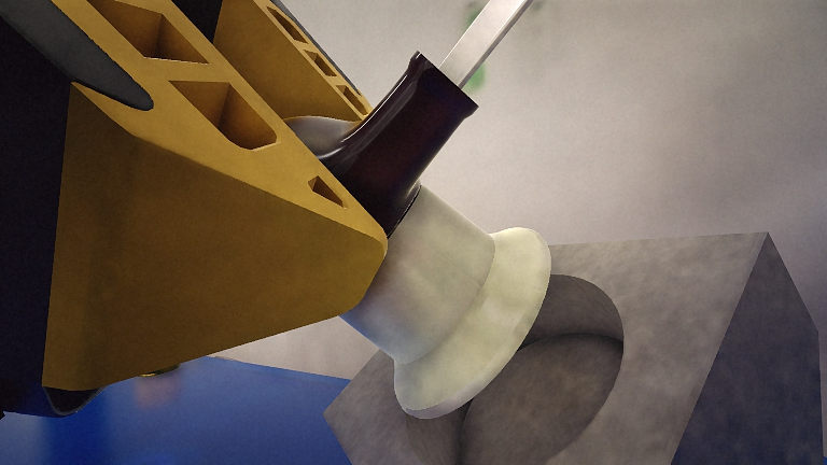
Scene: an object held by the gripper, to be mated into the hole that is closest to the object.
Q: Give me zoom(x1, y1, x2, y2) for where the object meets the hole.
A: zoom(360, 55, 770, 465)
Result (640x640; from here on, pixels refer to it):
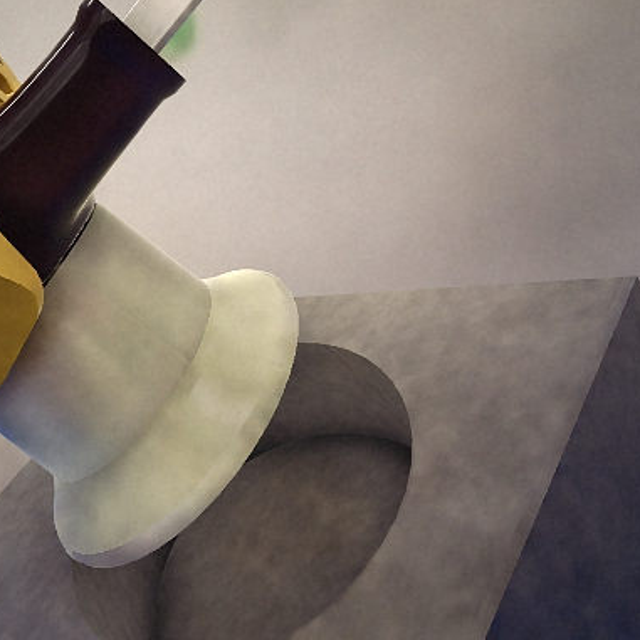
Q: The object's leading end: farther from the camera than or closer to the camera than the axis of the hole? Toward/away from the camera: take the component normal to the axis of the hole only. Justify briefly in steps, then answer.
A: Leading end at (169, 407), hole at (217, 471)
Gap along the axis ≈ 6.4 mm
Pushed straight in, it lands at (193, 436)
Its miss has a component of 41.5 px farther from the camera
Scale that way ≈ 4.25 px/mm
Offset = 41.5 / 4.25 = 9.8 mm
Answer: farther
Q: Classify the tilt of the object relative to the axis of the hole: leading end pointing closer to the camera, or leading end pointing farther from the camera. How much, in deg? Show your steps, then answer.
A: If it were straight, the object would be seen about 61° from end-on
It's seen about 66° from end-on
Its back end leans 66 - 61 = 5° farther from the camera, so its leading end points closer to the camera
Answer: closer, 5°
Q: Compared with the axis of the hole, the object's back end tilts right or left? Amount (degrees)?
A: left, 12°
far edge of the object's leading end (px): (134, 363)
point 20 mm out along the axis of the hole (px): (128, 365)
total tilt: 13°
